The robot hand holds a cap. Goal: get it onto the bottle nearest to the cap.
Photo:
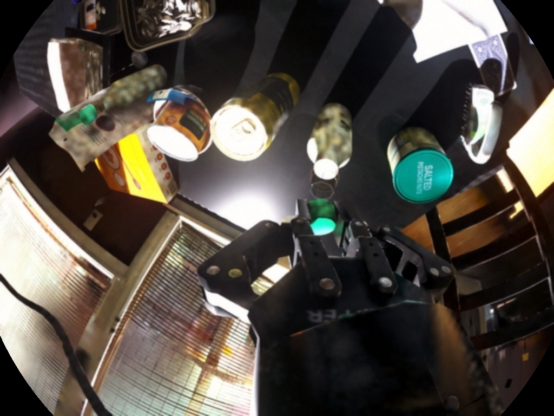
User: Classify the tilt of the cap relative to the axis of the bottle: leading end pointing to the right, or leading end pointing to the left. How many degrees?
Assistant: Left, 13°

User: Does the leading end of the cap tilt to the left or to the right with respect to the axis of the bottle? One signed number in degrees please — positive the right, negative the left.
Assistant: -13

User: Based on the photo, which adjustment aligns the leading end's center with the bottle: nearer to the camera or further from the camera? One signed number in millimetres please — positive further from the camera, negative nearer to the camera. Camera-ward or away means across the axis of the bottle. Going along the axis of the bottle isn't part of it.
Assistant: -10.8

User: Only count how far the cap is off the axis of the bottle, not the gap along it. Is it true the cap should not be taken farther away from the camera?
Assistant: Yes
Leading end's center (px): (319, 208)
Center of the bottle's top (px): (321, 191)
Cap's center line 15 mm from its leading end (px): (320, 224)
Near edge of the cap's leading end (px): (321, 198)
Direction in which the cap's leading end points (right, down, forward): [0.05, -0.78, 0.63]
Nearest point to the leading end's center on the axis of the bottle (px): (319, 199)
